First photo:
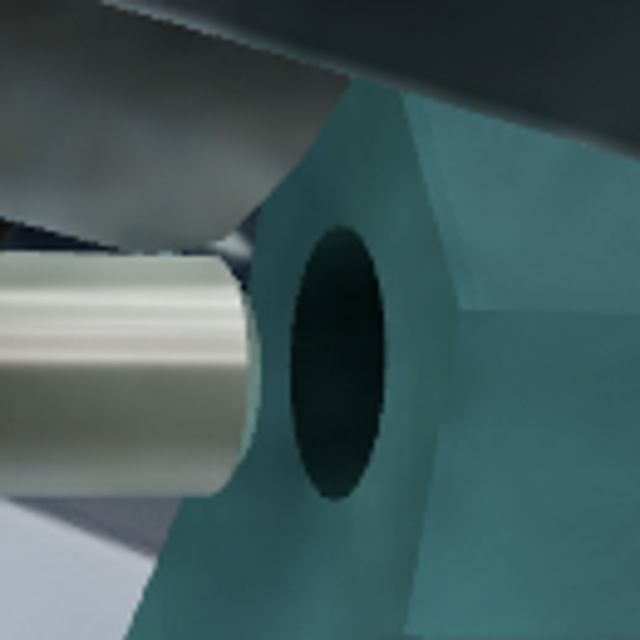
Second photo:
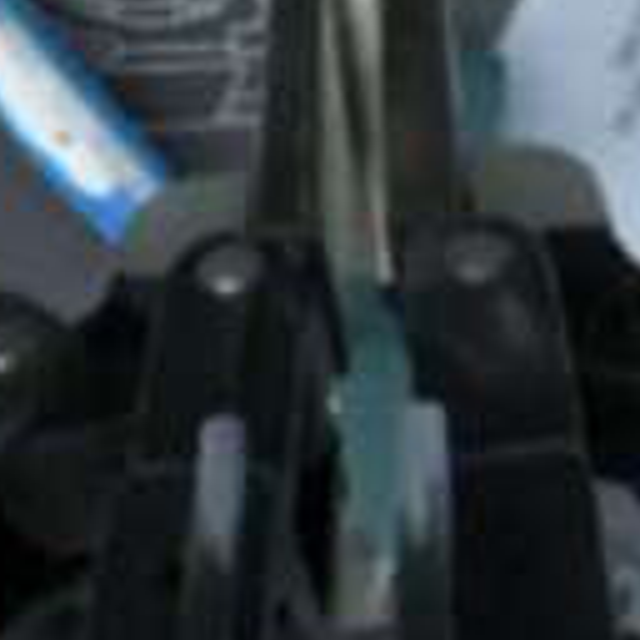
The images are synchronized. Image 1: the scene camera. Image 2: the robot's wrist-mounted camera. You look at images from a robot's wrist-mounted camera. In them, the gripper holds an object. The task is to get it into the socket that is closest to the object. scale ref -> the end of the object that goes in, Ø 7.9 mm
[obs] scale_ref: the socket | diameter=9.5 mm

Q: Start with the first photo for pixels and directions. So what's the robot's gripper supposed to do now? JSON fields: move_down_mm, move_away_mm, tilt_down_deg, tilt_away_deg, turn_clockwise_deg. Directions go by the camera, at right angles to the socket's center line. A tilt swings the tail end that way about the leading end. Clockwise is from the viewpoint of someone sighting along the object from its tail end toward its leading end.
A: {"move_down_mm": -0.5, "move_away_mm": 3.6, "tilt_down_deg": -1, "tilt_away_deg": 0, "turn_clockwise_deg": 0}
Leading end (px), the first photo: (231, 376)
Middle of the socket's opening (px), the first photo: (336, 363)
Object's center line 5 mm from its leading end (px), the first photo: (87, 374)
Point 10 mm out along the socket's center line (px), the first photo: (60, 358)
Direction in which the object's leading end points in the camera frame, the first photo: [0.95, -0.03, 0.30]
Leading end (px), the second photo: (389, 268)
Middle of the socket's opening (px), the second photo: (418, 293)
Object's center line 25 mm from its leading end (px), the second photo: (367, 66)
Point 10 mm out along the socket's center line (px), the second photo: (411, 219)
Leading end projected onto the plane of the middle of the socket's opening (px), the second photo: (393, 305)
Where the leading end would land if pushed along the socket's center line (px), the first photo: (373, 378)
